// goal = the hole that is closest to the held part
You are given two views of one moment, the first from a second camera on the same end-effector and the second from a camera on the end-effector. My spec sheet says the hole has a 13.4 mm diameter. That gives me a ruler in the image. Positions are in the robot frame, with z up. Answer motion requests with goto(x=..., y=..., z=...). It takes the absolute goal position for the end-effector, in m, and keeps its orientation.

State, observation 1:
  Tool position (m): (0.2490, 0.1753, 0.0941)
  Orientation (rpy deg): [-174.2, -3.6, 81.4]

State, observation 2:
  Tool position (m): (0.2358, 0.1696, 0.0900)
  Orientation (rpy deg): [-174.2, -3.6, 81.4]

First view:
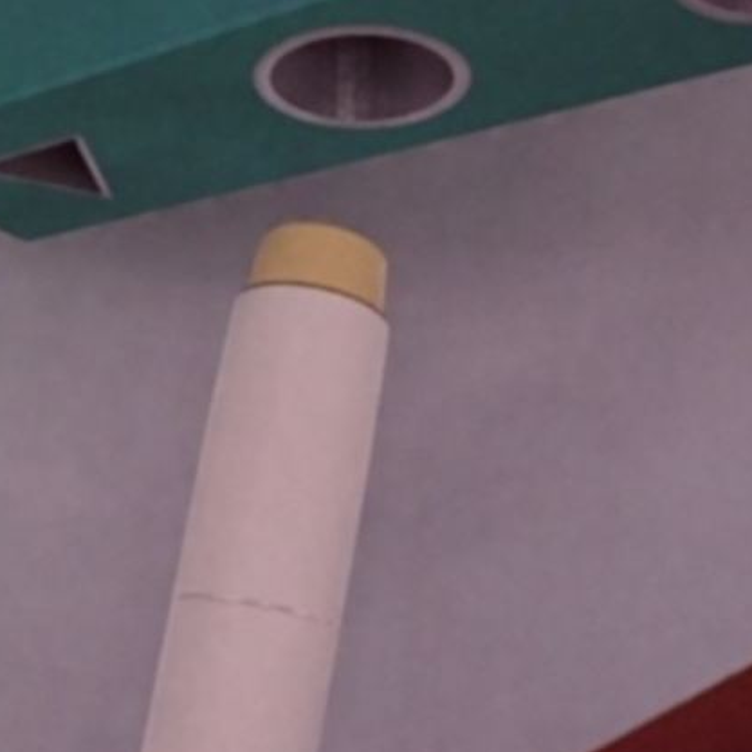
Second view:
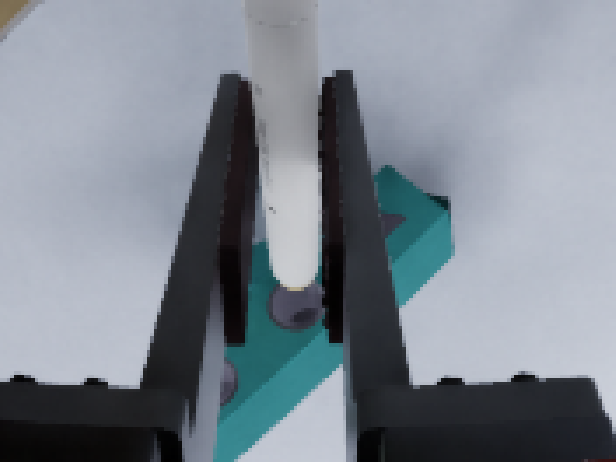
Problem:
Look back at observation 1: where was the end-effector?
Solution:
(0.2490, 0.1753, 0.0941)
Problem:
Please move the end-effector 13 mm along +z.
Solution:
goto(x=0.2358, y=0.1696, z=0.1030)
